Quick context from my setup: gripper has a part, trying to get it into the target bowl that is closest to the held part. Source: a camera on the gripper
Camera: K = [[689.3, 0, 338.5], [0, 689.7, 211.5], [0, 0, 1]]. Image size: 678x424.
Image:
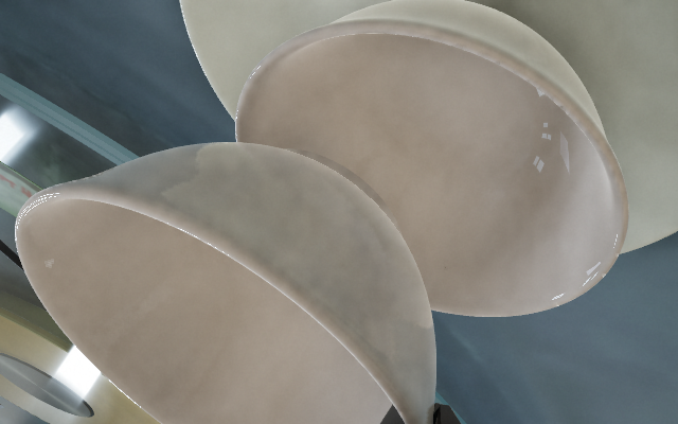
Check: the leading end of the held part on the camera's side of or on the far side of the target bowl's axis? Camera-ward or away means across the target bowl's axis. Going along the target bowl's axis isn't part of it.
Far side
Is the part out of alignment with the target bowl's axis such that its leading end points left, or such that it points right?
Right
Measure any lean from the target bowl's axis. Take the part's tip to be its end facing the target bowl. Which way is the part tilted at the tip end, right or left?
Right
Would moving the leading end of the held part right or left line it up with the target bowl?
Right
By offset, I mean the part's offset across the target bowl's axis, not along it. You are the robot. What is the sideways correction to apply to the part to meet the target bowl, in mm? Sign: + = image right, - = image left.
+20.1 mm
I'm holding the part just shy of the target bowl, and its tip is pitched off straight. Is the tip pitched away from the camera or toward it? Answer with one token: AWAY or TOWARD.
AWAY
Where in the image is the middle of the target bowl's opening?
(414, 196)
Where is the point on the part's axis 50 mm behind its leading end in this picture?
(219, 360)
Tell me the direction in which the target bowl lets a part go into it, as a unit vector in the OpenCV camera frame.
[0.38, -0.73, 0.57]
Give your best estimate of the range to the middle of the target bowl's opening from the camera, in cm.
19.4 cm
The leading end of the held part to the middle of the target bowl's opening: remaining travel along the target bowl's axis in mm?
14.4 mm
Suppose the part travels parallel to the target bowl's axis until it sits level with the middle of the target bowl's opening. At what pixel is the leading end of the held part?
(341, 184)
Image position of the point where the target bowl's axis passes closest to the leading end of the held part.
(396, 235)
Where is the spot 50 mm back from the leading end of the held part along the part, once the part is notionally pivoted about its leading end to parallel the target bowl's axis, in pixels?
(239, 375)
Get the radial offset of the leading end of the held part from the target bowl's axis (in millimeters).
22.3 mm
